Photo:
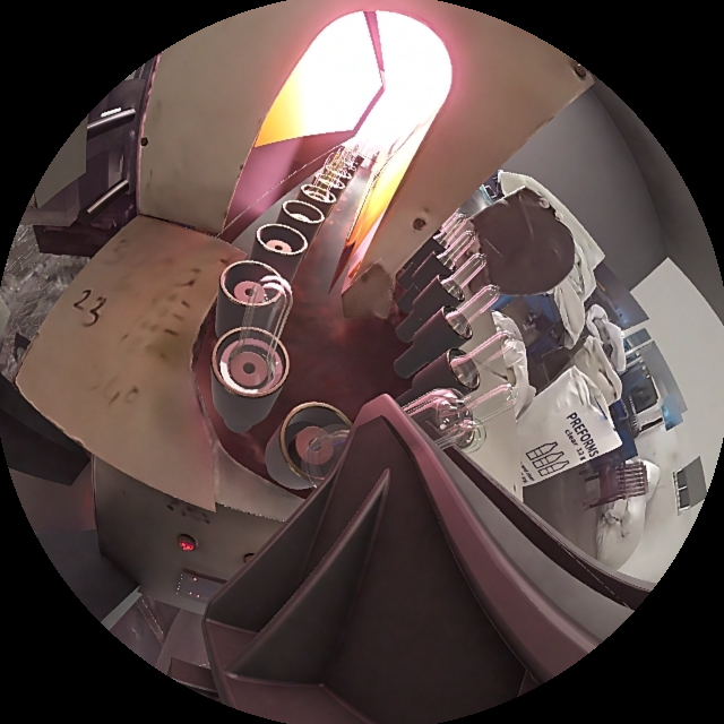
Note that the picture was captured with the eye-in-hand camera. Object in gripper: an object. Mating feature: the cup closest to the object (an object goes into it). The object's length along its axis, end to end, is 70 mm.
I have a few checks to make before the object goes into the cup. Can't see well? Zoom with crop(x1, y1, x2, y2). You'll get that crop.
crop(260, 340, 550, 630)
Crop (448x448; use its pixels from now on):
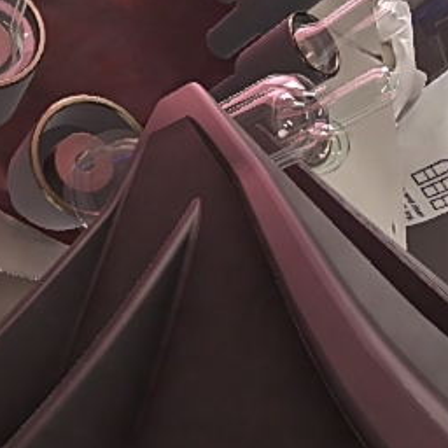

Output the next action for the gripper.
Swing the object's back end 9.0° toward the viewer, pivoting on its leading end. Shift the object 12.0 mm toward the top of the picture and 5.7 mm away from the viewer. Then push it straight in.

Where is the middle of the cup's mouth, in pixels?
(95,155)

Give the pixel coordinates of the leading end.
(104,198)

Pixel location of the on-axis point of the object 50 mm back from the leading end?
(240,140)

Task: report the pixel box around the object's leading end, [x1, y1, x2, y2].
[63, 155, 142, 242]

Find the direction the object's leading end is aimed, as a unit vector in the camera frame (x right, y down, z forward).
[-0.59, 0.51, 0.62]

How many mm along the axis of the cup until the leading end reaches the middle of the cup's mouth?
4.2 mm

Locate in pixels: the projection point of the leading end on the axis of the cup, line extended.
(100,152)

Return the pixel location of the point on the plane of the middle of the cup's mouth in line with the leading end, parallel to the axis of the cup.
(99,200)
